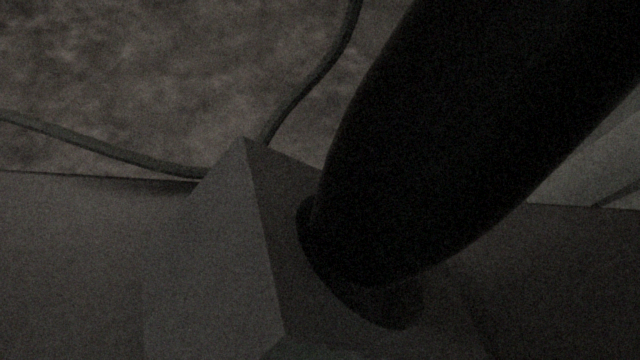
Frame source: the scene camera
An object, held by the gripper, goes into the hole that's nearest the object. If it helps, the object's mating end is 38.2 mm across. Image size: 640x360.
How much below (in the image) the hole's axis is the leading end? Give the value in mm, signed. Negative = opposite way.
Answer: -2.8
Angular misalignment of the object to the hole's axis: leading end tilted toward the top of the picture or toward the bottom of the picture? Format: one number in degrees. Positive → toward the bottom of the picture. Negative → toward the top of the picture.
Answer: 6
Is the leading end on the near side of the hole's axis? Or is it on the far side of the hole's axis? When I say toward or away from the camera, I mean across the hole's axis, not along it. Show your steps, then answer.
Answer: Leading end at (356, 247), hole at (362, 258)
Gap along the axis ≈ 3.6 mm
Pushed straight in, it lands at (346, 256)
Its miss has a component of 10.6 px to the near side
Scale that way ≈ 2.13 px/mm
Offset = 10.6 / 2.13 = 5.0 mm
Final answer: near side
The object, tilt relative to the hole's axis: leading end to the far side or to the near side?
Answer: far side
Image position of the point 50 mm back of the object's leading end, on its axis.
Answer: (486, 84)
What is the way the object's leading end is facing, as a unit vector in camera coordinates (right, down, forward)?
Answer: [-0.44, 0.65, 0.62]
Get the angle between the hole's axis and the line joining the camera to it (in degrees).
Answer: 61°
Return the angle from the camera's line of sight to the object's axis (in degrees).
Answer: 49°
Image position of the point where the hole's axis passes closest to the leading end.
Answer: (372, 249)
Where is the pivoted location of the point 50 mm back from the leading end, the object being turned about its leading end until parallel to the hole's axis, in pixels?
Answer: (522, 93)
